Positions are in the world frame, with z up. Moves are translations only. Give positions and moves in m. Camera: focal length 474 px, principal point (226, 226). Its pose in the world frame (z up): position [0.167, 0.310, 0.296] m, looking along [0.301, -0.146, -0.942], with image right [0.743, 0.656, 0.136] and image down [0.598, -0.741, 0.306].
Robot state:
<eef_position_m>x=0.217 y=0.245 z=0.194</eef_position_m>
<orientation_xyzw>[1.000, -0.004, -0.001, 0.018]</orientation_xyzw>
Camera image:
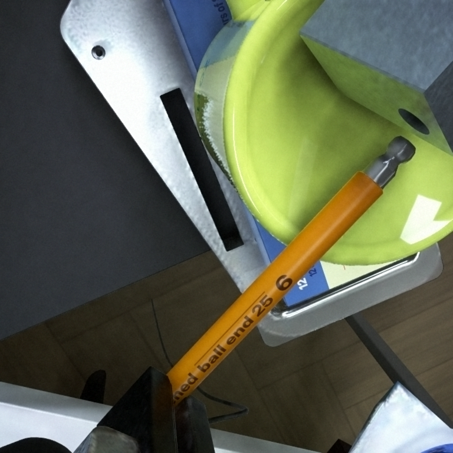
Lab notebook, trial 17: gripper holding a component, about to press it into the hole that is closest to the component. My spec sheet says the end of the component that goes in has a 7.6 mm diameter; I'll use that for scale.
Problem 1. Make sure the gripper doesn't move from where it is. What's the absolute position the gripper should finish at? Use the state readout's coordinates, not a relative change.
x=0.217 y=0.245 z=0.194

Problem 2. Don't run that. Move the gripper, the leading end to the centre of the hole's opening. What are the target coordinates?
x=0.212 y=0.247 z=0.199
